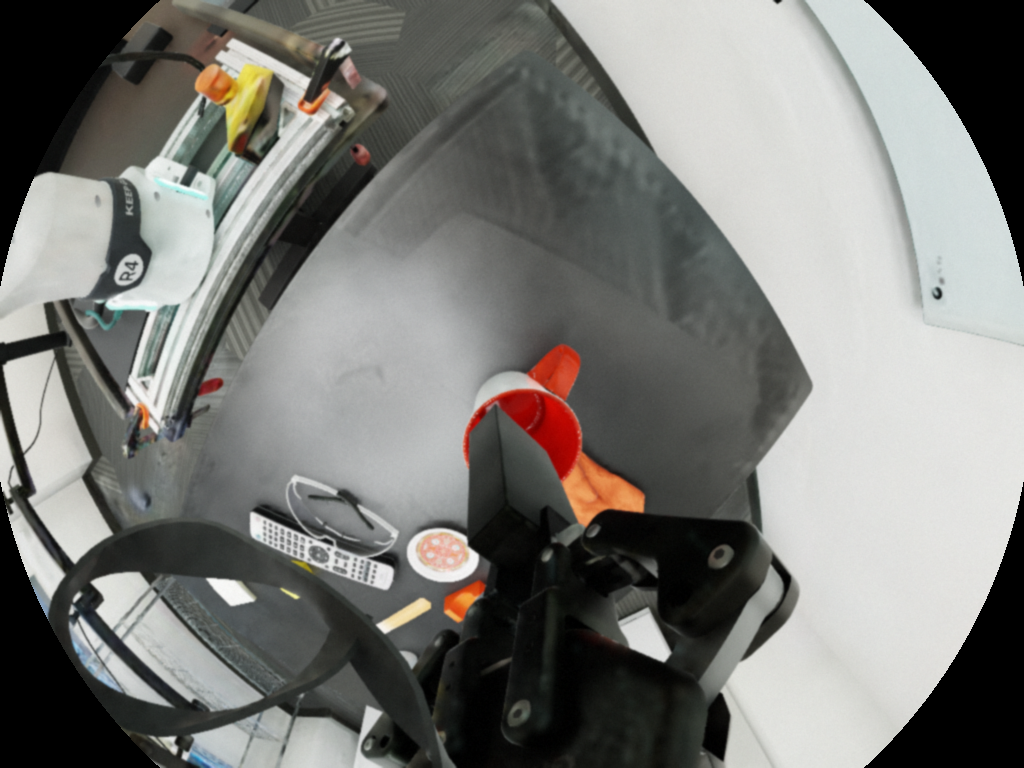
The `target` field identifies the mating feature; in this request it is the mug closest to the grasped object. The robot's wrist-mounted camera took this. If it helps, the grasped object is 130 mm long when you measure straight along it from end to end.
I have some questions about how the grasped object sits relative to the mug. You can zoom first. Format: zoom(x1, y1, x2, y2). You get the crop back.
zoom(410, 310, 670, 570)
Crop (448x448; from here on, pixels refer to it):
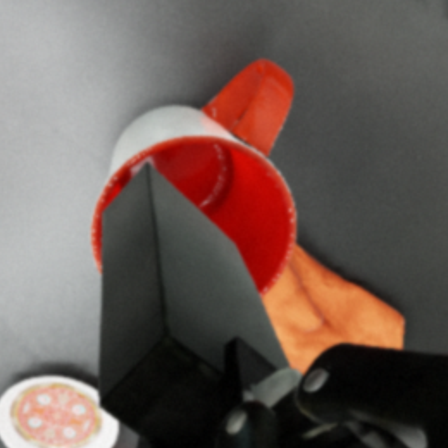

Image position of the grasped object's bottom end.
(169, 226)

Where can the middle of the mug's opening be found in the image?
(195, 237)

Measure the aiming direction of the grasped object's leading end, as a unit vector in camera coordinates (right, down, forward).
[-0.09, -0.22, 0.97]

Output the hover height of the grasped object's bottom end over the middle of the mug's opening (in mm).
3.1

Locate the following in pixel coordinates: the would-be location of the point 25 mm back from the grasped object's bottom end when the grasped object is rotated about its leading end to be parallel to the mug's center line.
(174, 250)

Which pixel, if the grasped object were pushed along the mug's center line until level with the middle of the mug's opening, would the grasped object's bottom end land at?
(169, 223)

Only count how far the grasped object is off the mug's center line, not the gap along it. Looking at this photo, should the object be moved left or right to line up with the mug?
It should be moved right.

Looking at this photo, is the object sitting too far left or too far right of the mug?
It's sitting too far left.

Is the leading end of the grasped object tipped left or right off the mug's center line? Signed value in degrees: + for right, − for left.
0

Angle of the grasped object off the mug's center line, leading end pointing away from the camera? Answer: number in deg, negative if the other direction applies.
0

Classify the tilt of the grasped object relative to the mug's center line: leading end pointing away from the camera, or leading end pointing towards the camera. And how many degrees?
0°

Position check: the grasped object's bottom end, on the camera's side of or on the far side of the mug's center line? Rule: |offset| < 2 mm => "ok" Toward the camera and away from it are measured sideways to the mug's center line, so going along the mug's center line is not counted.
camera's side

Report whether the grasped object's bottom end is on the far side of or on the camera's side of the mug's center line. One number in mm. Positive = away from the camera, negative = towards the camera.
-9.1
